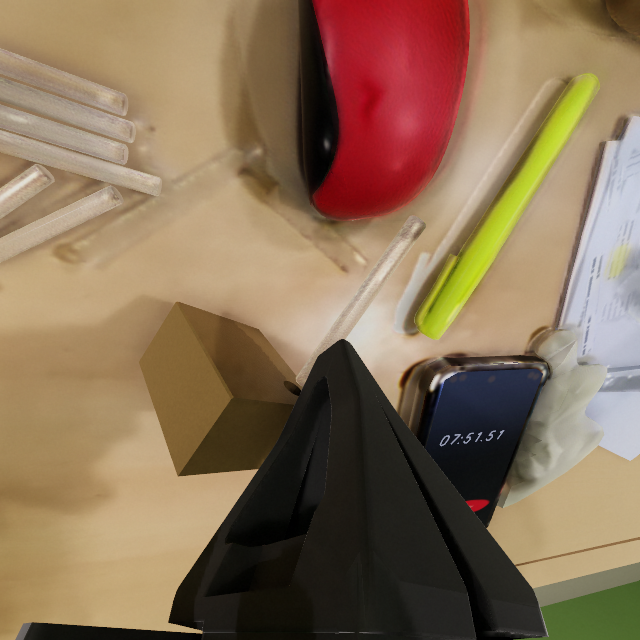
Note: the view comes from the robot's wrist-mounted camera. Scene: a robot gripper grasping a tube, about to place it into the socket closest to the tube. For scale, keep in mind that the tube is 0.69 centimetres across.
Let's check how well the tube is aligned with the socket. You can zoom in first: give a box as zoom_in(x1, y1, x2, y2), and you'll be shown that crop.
zoom_in(250, 300, 360, 410)
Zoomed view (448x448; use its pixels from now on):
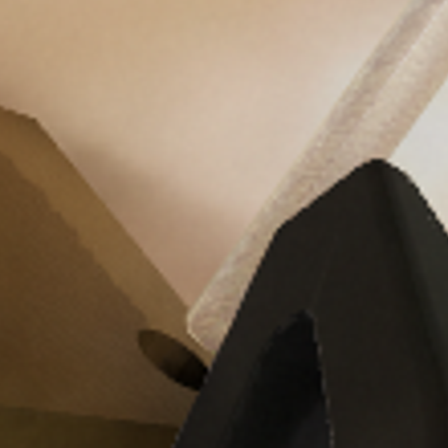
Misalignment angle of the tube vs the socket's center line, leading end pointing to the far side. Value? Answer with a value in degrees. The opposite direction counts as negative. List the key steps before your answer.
If it were straight, the tube would be seen about 70° from end-on
It's seen about 71° from end-on
Its tail end leans 71 - 70 = 1° to the far side, so its leading end points to the near side
=> -1
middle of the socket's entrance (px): (175, 360)
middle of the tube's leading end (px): (212, 340)
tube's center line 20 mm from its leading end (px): (336, 167)
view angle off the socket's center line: 68 degrees
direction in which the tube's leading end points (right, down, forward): [-0.57, 0.81, 0.14]
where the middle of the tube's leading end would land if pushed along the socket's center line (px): (195, 364)
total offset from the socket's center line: 2.6 mm
